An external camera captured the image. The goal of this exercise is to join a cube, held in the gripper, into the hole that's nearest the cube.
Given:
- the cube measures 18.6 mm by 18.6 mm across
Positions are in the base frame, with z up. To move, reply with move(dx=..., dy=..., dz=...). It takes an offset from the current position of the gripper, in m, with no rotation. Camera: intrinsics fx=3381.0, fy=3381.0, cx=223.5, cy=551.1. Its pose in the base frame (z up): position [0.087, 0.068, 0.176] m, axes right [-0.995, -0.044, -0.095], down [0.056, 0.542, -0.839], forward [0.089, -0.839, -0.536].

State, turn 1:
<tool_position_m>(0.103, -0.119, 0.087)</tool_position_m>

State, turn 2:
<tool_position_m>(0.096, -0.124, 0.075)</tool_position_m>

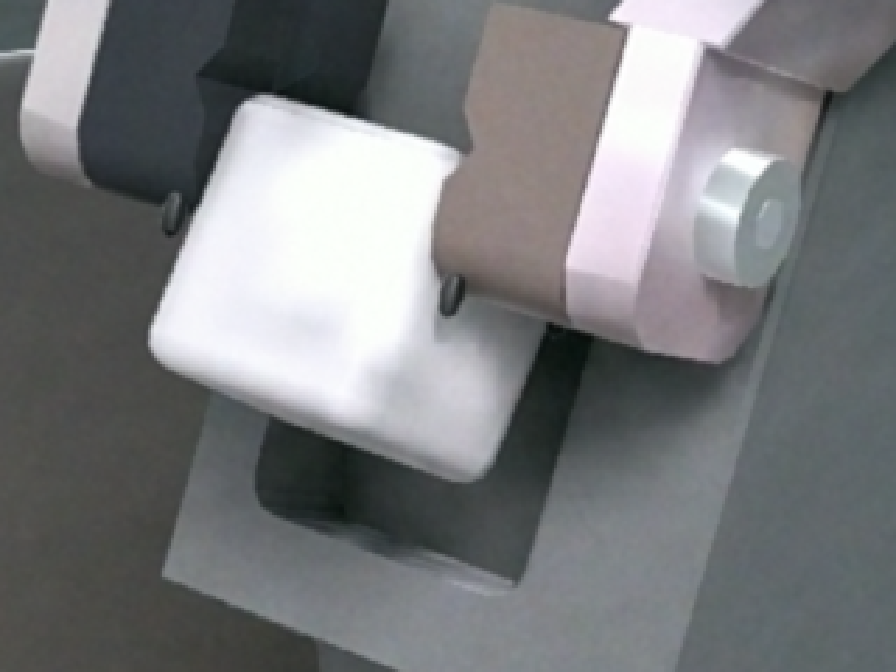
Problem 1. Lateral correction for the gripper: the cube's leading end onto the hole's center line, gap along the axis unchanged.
move(dx=0.003, dy=0.001, dz=-0.004)
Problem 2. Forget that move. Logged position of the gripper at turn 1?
(0.103, -0.119, 0.087)
